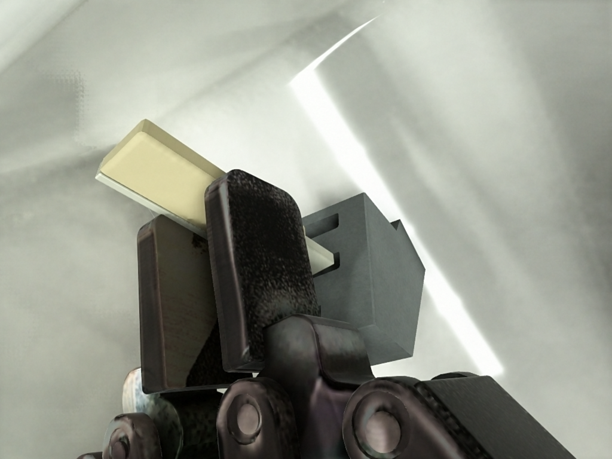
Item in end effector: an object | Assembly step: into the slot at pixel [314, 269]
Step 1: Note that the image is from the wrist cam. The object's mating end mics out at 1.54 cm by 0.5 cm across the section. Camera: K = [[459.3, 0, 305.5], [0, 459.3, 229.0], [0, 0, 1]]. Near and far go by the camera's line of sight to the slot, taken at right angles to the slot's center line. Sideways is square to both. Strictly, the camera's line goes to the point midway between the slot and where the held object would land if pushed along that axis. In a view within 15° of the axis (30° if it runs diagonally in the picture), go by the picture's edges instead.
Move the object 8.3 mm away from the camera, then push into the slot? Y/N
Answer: No. Tilt the object's back end 7° up in the image and 4° towards the camera, pivoting on its leading end. Twist it 3° clockwise, as seen from its back end. Then make that move, and push it straight in.
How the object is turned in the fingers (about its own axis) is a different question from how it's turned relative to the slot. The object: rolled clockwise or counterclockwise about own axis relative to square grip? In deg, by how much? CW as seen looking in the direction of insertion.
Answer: 3° counterclockwise
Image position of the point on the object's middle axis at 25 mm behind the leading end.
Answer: [243, 223]
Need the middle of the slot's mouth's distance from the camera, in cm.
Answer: 13.0 cm
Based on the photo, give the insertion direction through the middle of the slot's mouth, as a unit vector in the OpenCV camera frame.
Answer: [0.56, 0.53, 0.64]
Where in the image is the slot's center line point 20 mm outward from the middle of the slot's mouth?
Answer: [271, 232]
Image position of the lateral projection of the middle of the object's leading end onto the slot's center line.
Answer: [298, 255]
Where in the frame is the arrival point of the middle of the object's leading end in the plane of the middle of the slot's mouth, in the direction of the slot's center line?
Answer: [332, 282]
